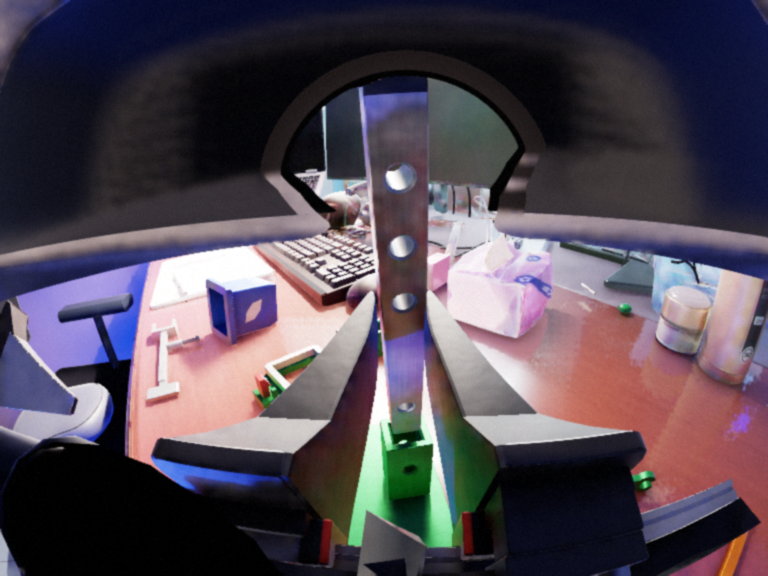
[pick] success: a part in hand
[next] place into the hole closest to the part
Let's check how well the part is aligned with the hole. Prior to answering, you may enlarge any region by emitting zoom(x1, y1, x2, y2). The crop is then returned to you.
zoom(340, 310, 510, 480)
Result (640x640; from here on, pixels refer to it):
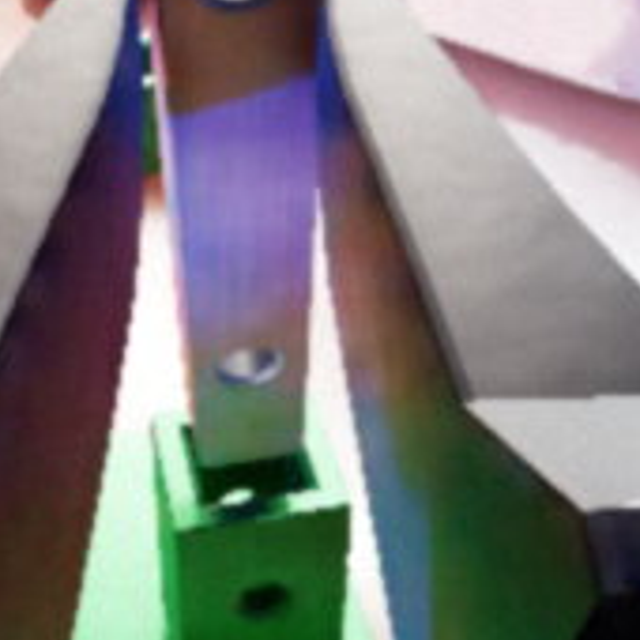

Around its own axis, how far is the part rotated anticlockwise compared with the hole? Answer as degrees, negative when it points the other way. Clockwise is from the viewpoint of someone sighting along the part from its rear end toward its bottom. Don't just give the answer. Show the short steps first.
Across its bottom, its midline runs from (194, 429) to (290, 414)
Matched to the hole, that would run from (194, 430) to (289, 413)
So it's rolled about 2° clockwise
Answer: -2

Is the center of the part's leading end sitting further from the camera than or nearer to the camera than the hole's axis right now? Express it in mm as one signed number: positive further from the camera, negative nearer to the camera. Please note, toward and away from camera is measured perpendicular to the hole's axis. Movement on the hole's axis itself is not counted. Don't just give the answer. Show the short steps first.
Bottom at (242, 422), hole at (247, 457)
Gap along the axis ≈ 7.0 mm
Pushed straight in, it lands at (242, 457)
Its miss has a component of 0.9 px nearer to the camera
Scale that way ≈ 5.04 px/mm
Offset = 0.9 / 5.04 = 0.2 mm
Answer: -0.2

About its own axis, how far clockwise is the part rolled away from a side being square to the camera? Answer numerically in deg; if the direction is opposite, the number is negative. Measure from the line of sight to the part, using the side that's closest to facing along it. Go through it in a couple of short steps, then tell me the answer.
Across its bottom, its midline runs from (194, 429) to (290, 414)
Square to the camera, that would run from (194, 423) to (290, 420)
So it's rolled about 8° anticlockwise
Answer: -8

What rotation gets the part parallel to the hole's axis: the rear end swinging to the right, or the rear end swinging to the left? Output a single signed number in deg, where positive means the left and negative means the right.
0

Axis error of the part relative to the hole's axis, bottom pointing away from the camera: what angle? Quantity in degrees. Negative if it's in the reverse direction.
19
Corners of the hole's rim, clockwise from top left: (182, 427), (290, 411), (315, 487), (200, 505)
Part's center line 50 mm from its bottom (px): (236, 201)
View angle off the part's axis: 28 degrees
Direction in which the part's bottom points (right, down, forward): [0.06, 0.76, 0.65]
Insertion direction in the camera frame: [0.04, 0.93, 0.37]
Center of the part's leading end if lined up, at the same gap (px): (247, 421)
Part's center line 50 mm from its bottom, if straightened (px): (238, 104)
